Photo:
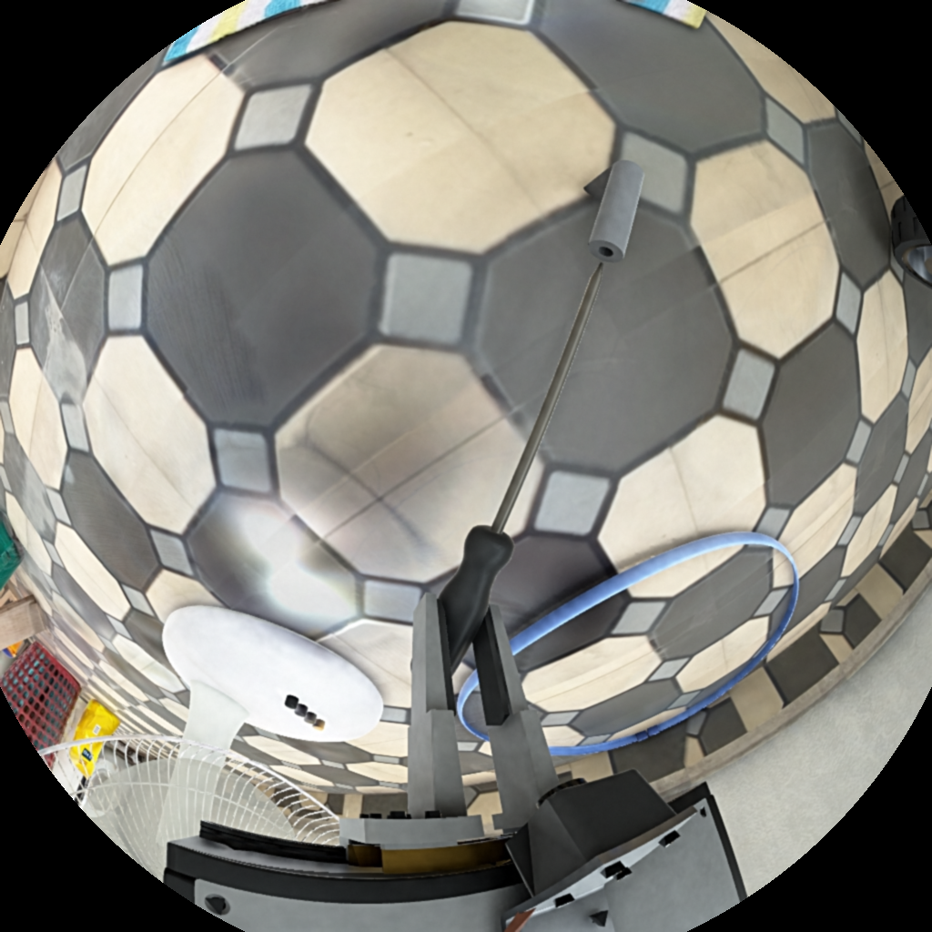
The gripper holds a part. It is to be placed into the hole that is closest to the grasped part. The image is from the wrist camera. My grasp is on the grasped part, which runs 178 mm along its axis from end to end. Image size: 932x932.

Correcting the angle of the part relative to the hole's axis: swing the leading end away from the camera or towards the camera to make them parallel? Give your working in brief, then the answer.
Leading end at (601, 263)
50 mm back along its center line: (558, 382)
If it were straight, that would be at (561, 383)
The difference has a component of 0.9 px away from the camera
At about 0.64 px/mm, that's 0.9 / 0.64 = 1.4 mm
Its rear end leans asin(1.4 / 50) = 2° that way, so its leading end points towards the camera
Final answer: away

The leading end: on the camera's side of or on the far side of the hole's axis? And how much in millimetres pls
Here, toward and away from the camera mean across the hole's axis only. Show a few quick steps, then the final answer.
Leading end at (601, 263), hole at (605, 251)
Gap along the axis ≈ 2.4 mm
Pushed straight in, it lands at (603, 258)
Its miss has a component of 7.4 px away from the camera
Scale that way ≈ 1.44 px/mm
Offset = 7.4 / 1.44 = 5.1 mm
Final answer: 5.1 mm to the far side

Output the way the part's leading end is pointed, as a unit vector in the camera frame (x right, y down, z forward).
[0.37, -0.92, -0.12]

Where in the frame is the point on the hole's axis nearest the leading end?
(604, 256)

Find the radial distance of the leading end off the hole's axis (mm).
5.2
